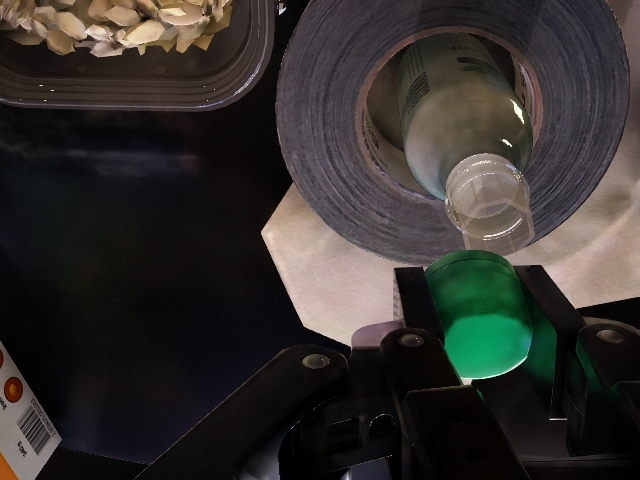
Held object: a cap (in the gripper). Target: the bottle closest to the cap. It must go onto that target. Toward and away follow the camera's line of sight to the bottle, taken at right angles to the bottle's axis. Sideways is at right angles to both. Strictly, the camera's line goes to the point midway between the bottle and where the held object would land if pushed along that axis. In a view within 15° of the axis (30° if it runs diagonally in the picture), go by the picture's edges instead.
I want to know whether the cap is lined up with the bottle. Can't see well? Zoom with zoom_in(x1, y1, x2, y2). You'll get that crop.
zoom_in(330, 180, 570, 420)
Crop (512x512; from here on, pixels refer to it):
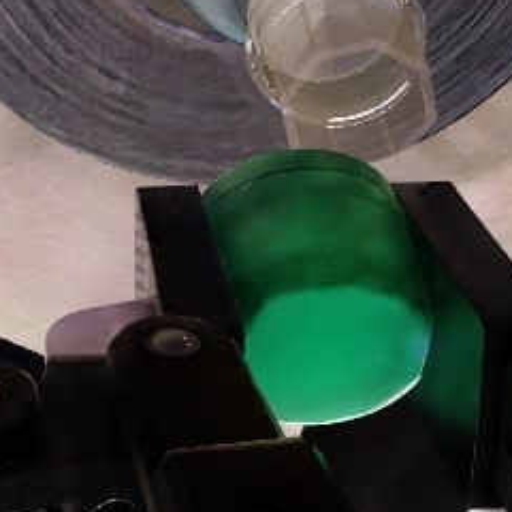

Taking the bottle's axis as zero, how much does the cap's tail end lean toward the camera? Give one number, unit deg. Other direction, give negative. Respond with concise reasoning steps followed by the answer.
Leading end at (292, 225)
20 mm back along its center line: (320, 354)
If it were straight, that would be at (315, 328)
The difference has a component of 28.6 px away from the camera
At about 7.25 px/mm, that's 28.6 / 7.25 = 3.9 mm
Its tail end leans asin(3.9 / 20) = 11° that way, so its leading end points toward the camera
Answer: -11
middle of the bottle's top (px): (357, 109)
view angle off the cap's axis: 46°
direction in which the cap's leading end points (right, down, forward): [0.02, -0.65, 0.76]
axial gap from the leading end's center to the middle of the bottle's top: 22.3 mm
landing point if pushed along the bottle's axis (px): (270, 133)
